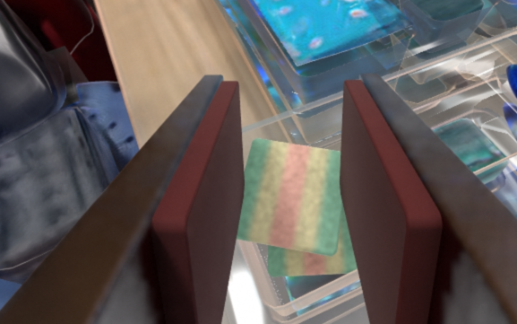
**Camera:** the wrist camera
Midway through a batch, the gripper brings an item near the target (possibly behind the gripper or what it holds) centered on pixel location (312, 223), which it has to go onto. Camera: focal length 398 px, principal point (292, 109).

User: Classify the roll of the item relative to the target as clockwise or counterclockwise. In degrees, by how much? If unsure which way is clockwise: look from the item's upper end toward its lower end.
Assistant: 12 degrees clockwise

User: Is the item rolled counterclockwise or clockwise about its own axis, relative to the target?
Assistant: clockwise

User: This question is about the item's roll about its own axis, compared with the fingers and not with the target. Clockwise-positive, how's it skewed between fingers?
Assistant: +11°

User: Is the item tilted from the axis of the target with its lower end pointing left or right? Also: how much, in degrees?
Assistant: 4 degrees left

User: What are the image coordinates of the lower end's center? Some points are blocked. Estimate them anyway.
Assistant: (291, 195)

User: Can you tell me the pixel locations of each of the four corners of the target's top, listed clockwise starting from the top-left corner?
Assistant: (267, 184), (352, 179), (364, 270), (266, 274)

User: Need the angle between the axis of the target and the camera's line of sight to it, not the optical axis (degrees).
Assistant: 23

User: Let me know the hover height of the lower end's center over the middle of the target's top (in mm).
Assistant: 14.2

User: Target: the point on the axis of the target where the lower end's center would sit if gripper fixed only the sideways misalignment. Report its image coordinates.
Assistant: (310, 195)

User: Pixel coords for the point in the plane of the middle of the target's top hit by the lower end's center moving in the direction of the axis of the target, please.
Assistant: (295, 223)
